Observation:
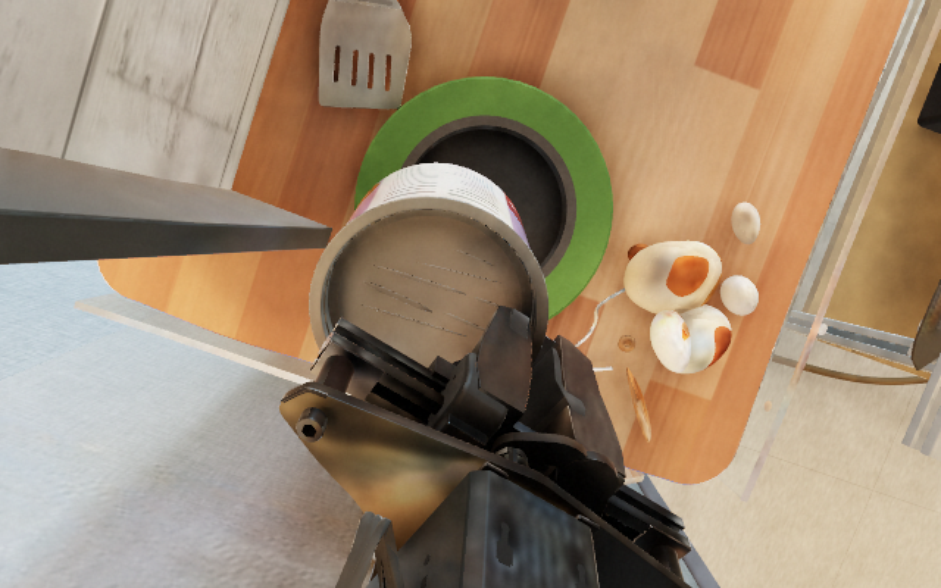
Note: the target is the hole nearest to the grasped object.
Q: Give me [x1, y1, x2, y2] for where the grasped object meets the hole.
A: [230, 60, 630, 460]
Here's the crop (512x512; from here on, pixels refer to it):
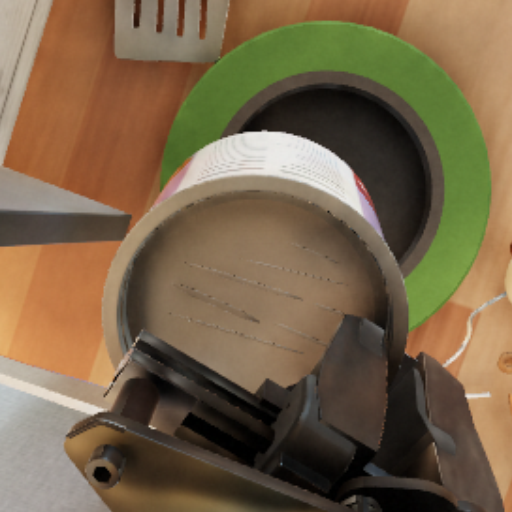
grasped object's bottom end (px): (265, 246)
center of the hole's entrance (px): (327, 191)
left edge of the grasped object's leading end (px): (150, 246)
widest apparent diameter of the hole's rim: 213 px
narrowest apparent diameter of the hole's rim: 210 px
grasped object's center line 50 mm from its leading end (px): (257, 318)
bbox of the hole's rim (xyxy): [220, 83, 432, 296]
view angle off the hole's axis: 3.7°
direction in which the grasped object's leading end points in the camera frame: [-0.01, -0.37, 0.93]
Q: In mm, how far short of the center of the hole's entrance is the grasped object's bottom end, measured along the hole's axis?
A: Can't tell exactly when looking along the axis: roughly 19 to 46 mm. A side view would settle it.
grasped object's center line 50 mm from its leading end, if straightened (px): (262, 256)
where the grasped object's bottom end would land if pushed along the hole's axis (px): (267, 242)
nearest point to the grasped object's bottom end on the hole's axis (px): (334, 188)
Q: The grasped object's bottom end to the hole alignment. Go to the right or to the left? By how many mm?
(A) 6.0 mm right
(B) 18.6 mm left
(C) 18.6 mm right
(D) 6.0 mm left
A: C
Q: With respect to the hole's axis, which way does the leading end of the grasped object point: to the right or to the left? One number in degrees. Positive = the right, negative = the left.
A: 1.4
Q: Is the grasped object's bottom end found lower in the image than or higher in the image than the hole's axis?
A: lower
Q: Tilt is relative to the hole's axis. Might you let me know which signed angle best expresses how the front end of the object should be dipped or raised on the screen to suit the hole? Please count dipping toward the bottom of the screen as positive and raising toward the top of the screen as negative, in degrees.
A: +15.7°
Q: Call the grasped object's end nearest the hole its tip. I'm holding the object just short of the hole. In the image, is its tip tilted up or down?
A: Up
